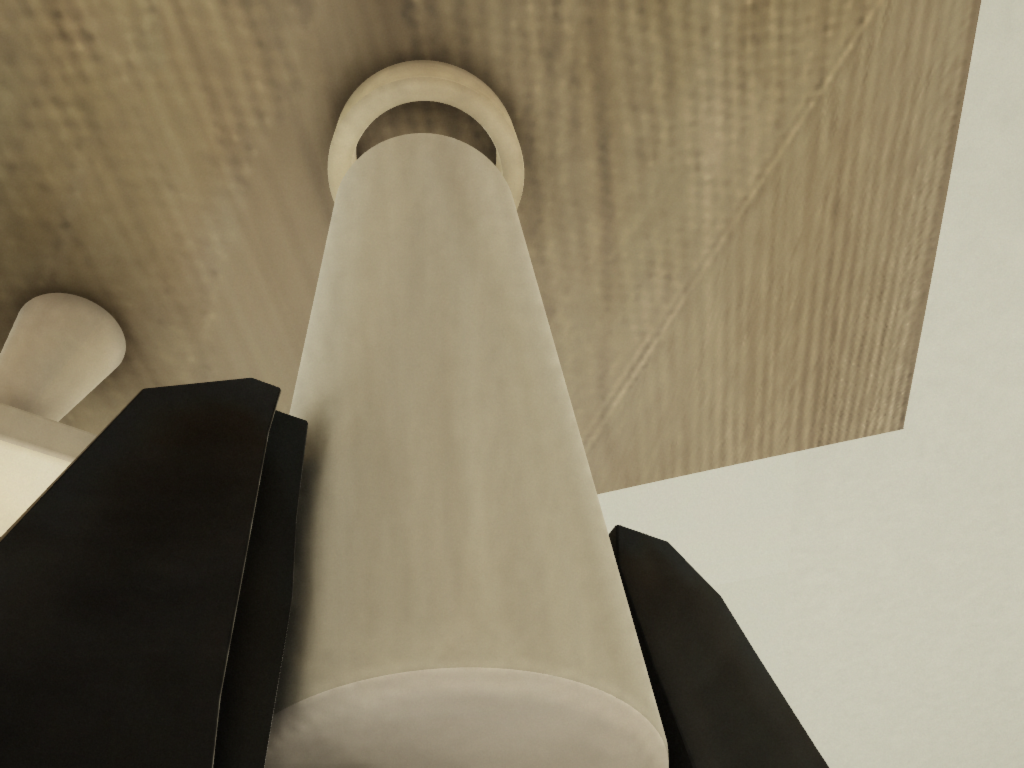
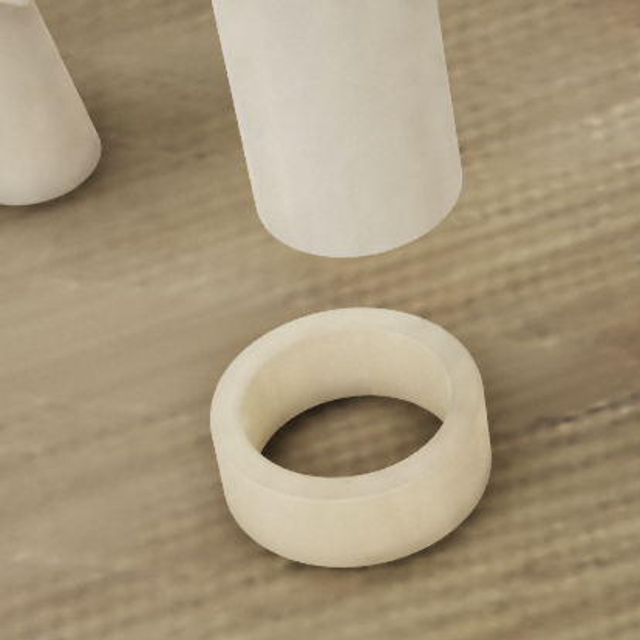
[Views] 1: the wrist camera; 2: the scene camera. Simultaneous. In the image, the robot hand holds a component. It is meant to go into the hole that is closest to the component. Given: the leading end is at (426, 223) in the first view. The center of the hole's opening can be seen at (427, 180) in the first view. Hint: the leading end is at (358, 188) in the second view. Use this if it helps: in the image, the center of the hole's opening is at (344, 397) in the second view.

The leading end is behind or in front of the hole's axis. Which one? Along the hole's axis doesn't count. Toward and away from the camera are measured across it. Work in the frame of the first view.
In front
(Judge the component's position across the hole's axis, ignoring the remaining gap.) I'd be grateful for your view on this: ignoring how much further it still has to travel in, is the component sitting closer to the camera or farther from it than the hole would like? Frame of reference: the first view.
closer
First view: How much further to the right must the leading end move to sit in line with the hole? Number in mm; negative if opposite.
0.3
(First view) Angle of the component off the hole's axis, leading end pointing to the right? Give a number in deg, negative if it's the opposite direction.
1
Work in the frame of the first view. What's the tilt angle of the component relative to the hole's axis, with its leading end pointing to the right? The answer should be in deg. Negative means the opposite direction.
1
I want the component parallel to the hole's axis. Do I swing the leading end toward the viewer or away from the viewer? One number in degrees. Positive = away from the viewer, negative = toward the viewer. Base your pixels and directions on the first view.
1
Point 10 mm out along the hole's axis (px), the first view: (427, 198)
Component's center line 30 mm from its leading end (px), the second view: (328, 18)
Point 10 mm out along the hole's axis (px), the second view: (336, 349)
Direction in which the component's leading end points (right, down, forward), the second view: [0.15, 0.70, 0.69]
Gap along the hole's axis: 39.5 mm
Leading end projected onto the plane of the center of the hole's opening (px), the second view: (390, 387)
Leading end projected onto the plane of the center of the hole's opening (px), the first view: (425, 147)
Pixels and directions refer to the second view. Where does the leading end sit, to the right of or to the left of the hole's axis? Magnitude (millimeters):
Right, 7.0 mm
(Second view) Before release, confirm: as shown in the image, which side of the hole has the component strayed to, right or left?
Right
